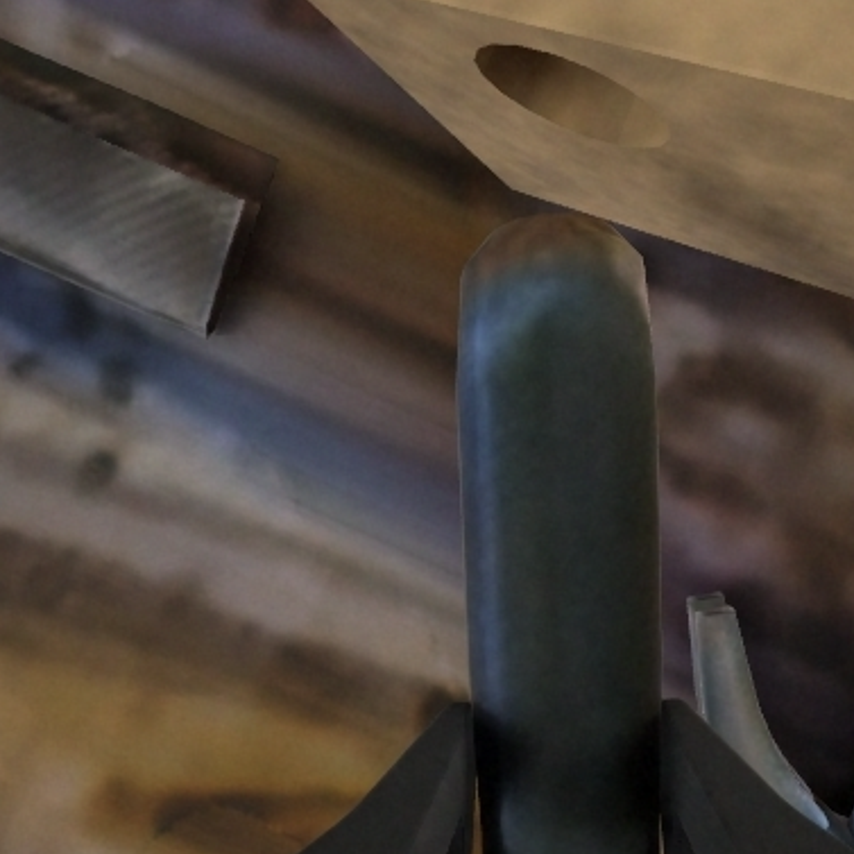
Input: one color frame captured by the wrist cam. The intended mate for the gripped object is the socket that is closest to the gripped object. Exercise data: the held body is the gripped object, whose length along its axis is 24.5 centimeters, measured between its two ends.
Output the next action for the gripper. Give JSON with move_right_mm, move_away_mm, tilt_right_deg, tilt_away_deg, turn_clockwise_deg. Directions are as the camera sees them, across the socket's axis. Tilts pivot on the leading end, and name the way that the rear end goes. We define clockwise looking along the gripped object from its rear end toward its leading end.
{"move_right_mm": -4.5, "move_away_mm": -3.7, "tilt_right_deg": -22, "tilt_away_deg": 18, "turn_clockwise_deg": 0}

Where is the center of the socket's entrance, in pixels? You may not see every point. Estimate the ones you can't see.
x=571, y=99

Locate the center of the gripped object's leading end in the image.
x=550, y=239

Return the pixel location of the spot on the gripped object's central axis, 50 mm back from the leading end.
x=562, y=585

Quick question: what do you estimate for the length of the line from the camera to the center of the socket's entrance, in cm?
12.8 cm

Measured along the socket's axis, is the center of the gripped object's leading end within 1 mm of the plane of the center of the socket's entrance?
no

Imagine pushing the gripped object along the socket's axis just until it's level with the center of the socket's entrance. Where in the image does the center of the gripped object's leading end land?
x=597, y=121

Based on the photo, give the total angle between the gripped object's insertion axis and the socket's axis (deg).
28 degrees
